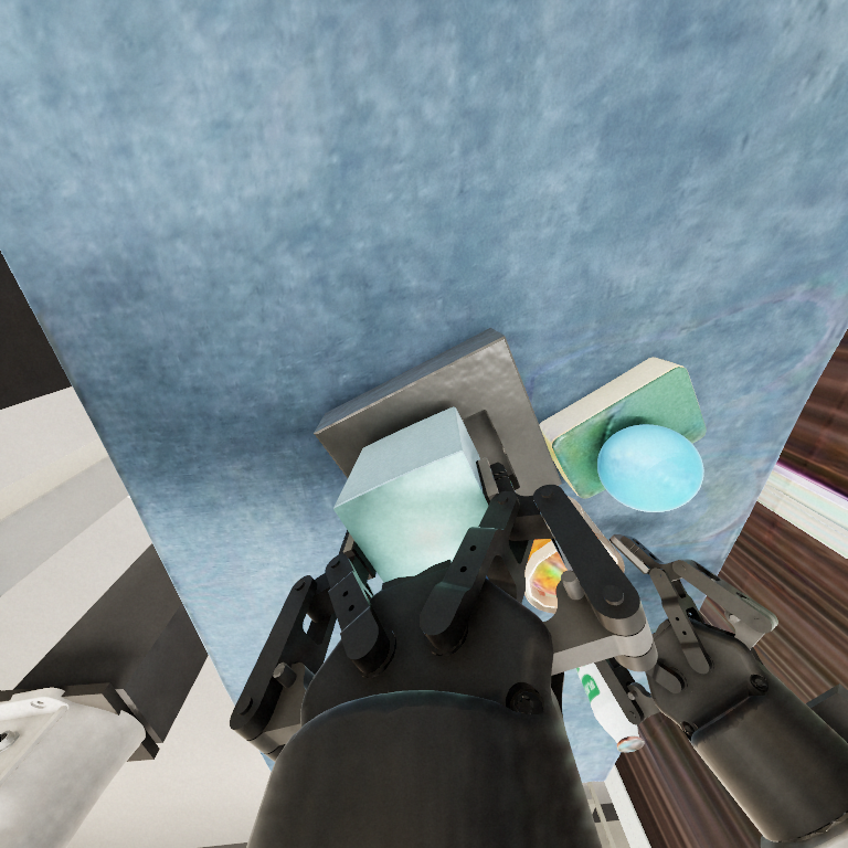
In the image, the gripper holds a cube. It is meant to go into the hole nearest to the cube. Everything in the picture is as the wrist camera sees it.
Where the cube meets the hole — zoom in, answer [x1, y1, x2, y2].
[260, 280, 590, 610]
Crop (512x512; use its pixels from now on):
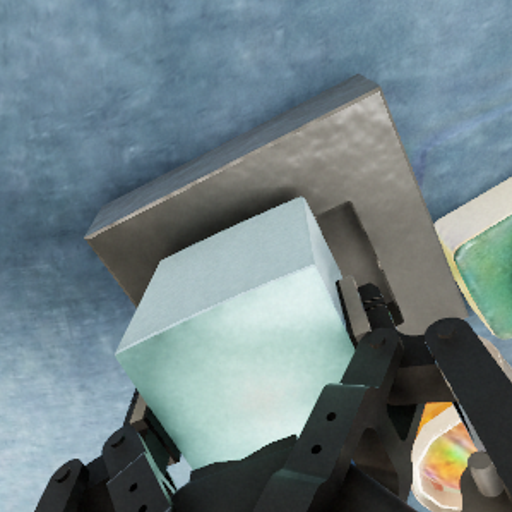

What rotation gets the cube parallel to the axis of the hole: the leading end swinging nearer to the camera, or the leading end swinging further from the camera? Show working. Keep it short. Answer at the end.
If it were straight, the cube would be seen about 33° from end-on
It's seen about 30° from end-on
Its tail end leans 33 - 30 = 3° nearer to the camera, so its leading end points further from the camera
Answer: Nearer

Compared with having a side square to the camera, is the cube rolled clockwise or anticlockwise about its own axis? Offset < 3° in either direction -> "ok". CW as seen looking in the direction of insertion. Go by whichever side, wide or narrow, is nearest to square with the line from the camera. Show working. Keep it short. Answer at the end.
Across its leading end, its midline runs from (197, 320) to (336, 262)
Square to the camera, that would run from (187, 290) to (341, 294)
So it's rolled about 27° anticlockwise
Answer: Anticlockwise

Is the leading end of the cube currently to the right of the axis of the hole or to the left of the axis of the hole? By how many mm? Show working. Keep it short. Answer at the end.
Leading end at (264, 292), hole at (309, 296)
Gap along the axis ≈ 12.8 mm
Pushed straight in, it lands at (262, 278)
Its miss has a component of 41.8 px to the left
Scale that way ≈ 2.04 px/mm
Offset = 41.8 / 2.04 = 20.5 mm
Answer: Left, 20.5 mm

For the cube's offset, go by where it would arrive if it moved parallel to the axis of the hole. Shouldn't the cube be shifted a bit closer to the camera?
No

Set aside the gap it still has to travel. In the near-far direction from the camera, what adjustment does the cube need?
Move it farther from the camera.

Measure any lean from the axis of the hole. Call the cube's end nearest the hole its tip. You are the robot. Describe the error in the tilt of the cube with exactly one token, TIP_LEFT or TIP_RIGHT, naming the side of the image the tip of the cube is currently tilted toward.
TIP_RIGHT

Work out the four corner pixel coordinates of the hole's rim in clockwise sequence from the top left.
(203, 269), (350, 198), (406, 321), (274, 379)

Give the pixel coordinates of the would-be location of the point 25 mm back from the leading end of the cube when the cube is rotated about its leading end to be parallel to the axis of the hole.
(269, 325)

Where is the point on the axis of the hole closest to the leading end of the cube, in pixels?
(313, 311)
